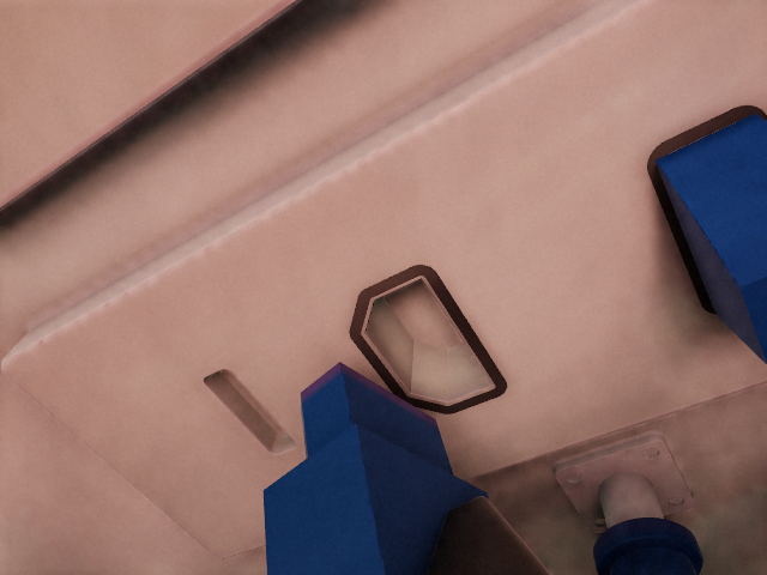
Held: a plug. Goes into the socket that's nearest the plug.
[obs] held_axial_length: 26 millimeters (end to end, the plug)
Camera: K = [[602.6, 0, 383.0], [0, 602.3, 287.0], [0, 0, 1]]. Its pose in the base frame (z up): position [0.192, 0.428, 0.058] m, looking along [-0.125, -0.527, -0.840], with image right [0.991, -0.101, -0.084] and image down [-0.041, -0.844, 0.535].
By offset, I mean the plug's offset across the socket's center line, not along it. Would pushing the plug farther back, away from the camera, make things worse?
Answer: Yes

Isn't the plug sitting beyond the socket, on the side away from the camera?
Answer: Yes

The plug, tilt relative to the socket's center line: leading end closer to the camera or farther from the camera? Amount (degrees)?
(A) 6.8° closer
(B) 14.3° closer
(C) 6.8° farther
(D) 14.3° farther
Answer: A

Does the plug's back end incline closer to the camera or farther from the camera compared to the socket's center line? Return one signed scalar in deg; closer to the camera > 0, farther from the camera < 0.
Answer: -6.8

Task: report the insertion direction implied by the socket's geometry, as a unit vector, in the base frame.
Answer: [0.00, 0.00, -1.00]

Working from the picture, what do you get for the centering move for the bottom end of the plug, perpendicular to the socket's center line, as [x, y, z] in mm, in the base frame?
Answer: [6.2, 0.5, 0.0]
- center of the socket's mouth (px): (422, 350)
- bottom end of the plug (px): (365, 411)
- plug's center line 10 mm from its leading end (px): (382, 489)
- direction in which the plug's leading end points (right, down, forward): [-0.19, -0.63, 0.75]
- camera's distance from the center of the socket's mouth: 7.7 cm
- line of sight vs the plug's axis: 52.4°
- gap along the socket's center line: 10.2 mm
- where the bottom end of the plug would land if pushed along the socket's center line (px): (374, 355)
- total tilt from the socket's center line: 17.6°
